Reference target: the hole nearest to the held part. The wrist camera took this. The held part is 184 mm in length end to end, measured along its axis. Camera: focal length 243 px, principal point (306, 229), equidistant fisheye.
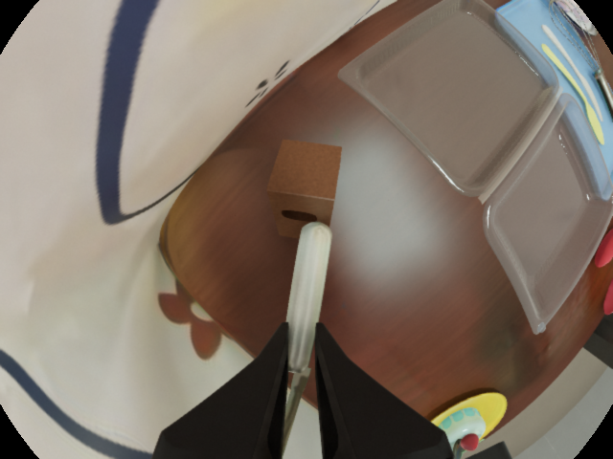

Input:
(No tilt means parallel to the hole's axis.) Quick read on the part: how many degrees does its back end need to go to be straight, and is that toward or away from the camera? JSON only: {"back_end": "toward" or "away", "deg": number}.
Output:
{"back_end": "away", "deg": 11}

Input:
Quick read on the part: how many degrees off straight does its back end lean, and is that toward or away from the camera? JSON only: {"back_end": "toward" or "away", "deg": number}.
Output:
{"back_end": "toward", "deg": 11}

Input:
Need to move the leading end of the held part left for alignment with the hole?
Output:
Yes

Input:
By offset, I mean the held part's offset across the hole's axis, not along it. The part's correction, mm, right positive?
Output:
-11.5 mm

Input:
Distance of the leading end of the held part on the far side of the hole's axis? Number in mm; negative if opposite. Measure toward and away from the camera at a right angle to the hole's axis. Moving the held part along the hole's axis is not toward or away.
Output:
1.9
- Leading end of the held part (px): (318, 223)
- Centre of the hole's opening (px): (299, 216)
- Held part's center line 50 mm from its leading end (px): (303, 308)
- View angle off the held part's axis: 54 deg
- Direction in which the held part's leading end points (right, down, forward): [0.16, -0.81, 0.57]
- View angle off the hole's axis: 64 deg
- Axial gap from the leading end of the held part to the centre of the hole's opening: 1.3 mm
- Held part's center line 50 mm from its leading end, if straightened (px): (302, 311)
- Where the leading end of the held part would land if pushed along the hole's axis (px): (318, 221)
